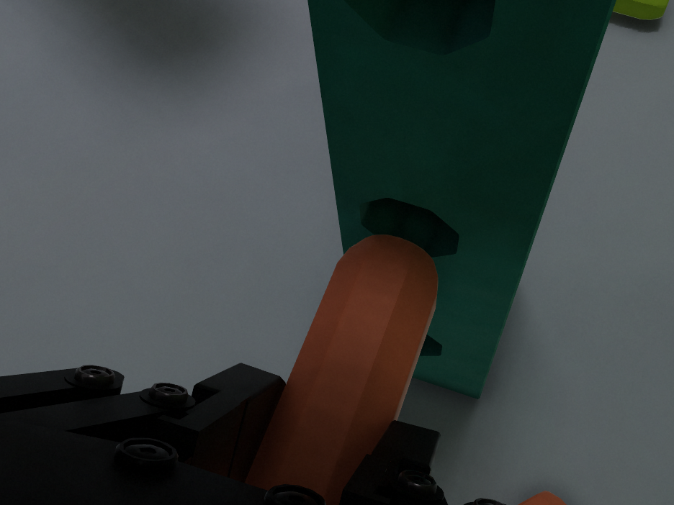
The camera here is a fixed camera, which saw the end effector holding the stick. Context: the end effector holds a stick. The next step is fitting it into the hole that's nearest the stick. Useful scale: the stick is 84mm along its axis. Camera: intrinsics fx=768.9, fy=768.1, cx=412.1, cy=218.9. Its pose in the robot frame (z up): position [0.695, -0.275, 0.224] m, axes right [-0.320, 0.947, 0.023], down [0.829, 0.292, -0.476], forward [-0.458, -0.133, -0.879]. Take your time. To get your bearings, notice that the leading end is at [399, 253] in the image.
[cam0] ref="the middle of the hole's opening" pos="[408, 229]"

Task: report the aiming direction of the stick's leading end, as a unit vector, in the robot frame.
[-1.00, 0.00, 0.01]
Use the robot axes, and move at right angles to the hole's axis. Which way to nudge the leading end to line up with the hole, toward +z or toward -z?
-z
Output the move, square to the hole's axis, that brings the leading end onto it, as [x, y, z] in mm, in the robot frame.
[0.0, -0.4, -2.7]
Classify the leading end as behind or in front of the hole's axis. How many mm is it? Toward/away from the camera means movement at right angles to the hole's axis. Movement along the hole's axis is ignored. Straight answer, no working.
in front, 3 mm
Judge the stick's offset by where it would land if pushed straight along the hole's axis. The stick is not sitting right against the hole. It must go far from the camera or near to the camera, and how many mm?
Far from the camera, by 3 mm.
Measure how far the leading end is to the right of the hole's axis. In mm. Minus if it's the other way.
0
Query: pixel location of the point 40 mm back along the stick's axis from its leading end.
[319, 464]
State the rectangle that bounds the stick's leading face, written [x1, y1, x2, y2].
[360, 230, 438, 274]
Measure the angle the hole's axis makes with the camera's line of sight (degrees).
64°
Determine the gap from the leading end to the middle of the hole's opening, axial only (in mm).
7 mm
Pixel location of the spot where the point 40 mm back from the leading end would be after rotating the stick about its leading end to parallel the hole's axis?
[318, 463]
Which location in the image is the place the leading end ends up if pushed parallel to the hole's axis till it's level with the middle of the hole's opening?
[410, 223]
